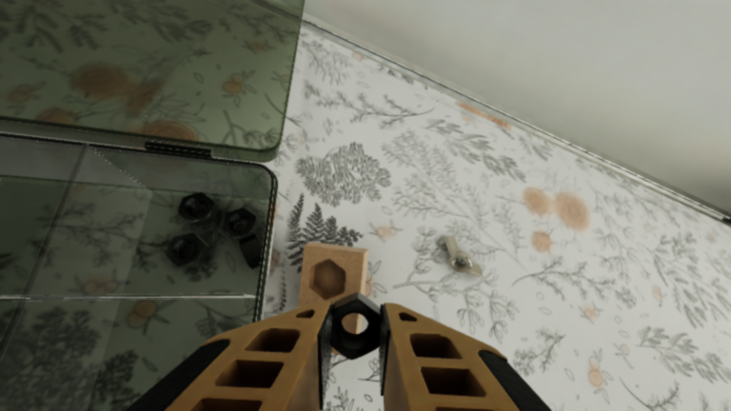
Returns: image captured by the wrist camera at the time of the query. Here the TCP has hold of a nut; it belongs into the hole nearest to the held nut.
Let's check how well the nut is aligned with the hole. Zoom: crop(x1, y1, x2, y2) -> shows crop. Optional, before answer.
crop(300, 181, 530, 411)
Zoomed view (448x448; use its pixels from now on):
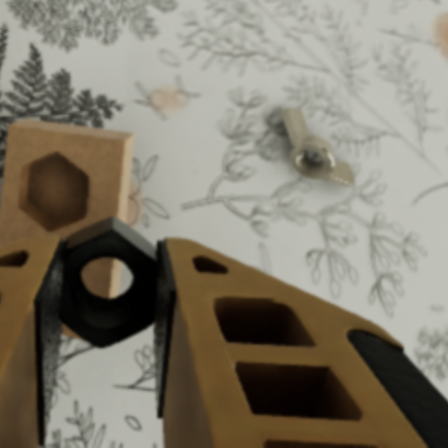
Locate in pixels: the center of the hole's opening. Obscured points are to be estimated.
[53, 191]
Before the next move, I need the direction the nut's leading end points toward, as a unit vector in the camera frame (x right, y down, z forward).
[-0.01, 0.09, 1.00]
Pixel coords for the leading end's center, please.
[107, 268]
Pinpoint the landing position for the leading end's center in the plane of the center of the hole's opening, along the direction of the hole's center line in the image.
[139, 210]
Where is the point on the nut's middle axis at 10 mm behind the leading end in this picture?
[106, 289]
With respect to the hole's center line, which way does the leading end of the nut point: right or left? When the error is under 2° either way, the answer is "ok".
left
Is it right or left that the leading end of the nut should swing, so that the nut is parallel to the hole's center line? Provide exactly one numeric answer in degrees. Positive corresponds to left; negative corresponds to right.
-11.6
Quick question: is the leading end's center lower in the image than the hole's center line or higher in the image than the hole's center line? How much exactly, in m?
lower, 0.0034 m
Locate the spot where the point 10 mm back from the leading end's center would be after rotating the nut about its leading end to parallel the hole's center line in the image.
[94, 293]
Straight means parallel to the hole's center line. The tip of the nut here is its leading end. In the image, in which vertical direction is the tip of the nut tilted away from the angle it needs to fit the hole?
Down
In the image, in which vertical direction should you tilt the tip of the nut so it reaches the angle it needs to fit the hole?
Up
